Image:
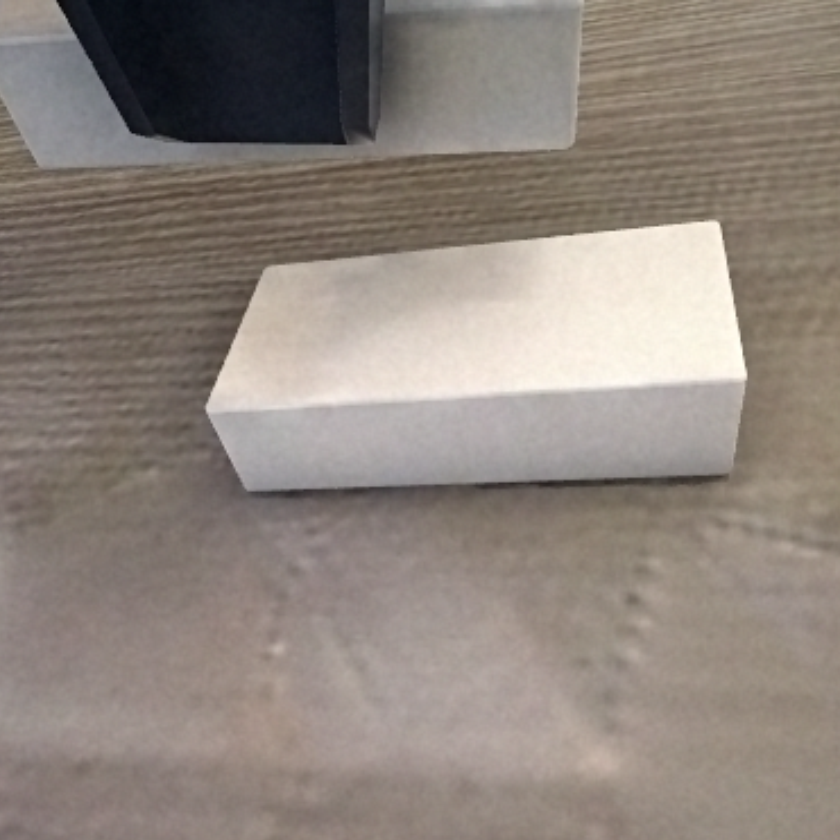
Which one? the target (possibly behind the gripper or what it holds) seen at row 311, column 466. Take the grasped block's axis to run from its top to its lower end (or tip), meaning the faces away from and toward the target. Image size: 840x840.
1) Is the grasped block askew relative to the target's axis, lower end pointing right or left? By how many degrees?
Left, 3°
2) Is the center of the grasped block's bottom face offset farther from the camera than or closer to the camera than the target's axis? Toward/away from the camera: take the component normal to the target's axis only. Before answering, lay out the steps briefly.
Lower end at [316, 83], target at [466, 311]
Gap along the axis ≈ 21.2 mm
Pushed straight on, it lands at [358, 244]
Its miss has a component of 90.4 px farther from the camera
Scale that way ≈ 4.3 px/mm
Offset = 90.4 / 4.3 = 21.0 mm
Final answer: Farther
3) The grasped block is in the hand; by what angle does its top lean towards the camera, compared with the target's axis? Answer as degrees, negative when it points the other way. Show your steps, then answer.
If it were straight, the grasped block would be seen about 70° from end-on
It's seen about 62° from end-on
Its top leans 70 - 62 = 8° closer to the camera, so its lower end points farther from the camera
Final answer: 8
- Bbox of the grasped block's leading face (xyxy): [38, 0, 576, 172]
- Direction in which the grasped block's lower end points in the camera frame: [0.11, 0.52, 0.85]
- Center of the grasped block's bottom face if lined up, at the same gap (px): [438, 136]
